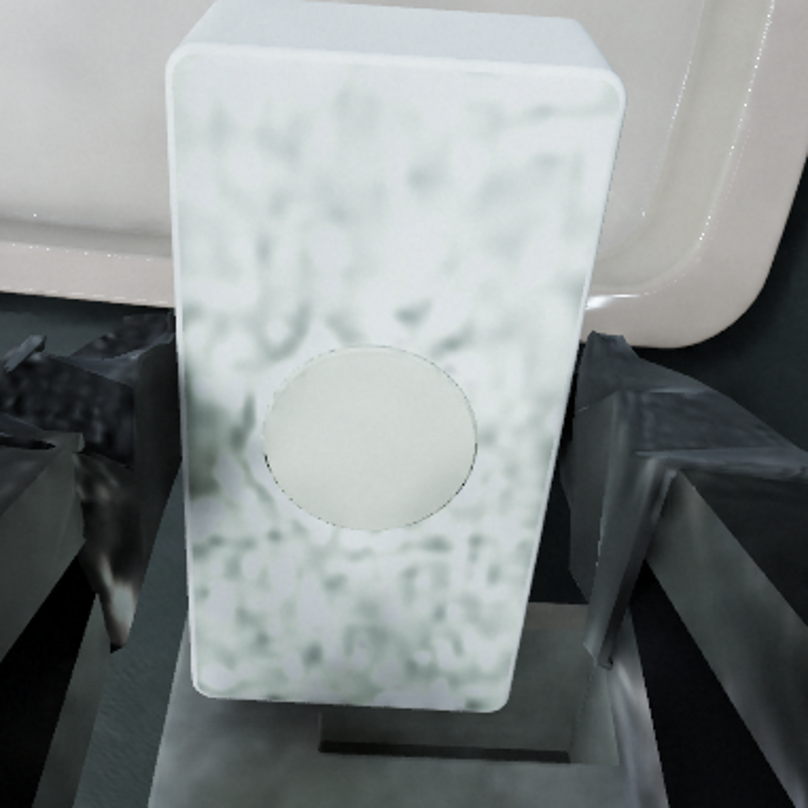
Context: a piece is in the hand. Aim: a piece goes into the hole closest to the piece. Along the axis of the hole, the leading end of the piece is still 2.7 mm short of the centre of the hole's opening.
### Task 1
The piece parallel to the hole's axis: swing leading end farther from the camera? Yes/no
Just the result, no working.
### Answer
yes
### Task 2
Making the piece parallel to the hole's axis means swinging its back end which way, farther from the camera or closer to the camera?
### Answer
closer
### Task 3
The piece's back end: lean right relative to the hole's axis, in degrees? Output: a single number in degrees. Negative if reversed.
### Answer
-1.0
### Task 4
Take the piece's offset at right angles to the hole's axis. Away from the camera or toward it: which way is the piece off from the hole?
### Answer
away
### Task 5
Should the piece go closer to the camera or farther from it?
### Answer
Closer
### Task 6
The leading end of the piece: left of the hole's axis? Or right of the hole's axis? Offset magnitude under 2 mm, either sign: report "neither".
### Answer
left
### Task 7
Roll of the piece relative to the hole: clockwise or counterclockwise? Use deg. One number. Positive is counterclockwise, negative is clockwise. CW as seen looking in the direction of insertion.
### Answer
-1.2
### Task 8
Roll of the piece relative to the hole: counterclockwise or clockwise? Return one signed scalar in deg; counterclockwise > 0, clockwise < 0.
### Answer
-1.2
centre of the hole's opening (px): [471, 688]
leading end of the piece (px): [353, 646]
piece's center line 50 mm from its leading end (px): [376, 264]
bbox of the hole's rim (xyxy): [316, 618, 635, 766]
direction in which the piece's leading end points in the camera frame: [-0.06, 0.80, 0.60]
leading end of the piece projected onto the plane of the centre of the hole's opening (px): [352, 660]
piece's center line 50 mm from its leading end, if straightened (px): [380, 281]
